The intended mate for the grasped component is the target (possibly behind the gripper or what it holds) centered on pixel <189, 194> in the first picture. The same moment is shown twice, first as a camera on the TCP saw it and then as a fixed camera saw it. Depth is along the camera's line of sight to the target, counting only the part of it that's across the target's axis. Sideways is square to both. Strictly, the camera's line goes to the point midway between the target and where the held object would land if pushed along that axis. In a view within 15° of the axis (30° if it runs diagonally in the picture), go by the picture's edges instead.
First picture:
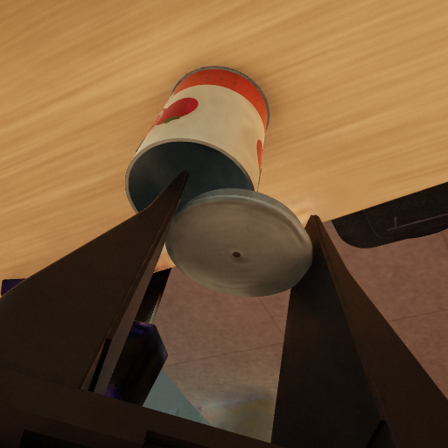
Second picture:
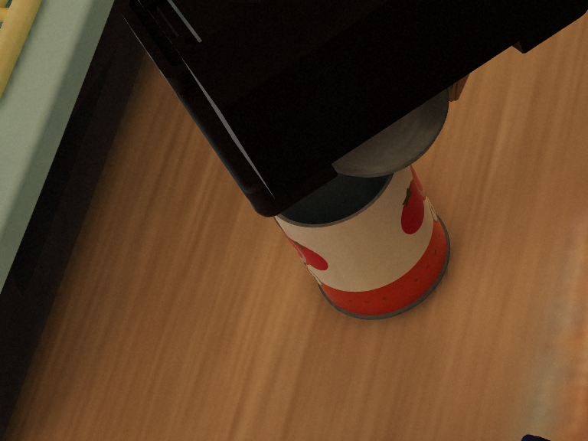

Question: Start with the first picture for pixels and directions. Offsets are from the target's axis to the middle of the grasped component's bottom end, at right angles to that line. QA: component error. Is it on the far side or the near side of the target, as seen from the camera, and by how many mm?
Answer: Far side, 3.9 mm

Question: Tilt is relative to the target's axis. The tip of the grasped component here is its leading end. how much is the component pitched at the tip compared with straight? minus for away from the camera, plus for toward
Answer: +6°

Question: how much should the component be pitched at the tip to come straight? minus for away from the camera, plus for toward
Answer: -6°

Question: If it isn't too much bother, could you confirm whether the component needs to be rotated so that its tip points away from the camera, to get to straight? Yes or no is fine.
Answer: Yes

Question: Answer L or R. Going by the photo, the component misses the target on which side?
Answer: R

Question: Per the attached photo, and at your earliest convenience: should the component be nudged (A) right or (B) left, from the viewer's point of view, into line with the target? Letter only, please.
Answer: B
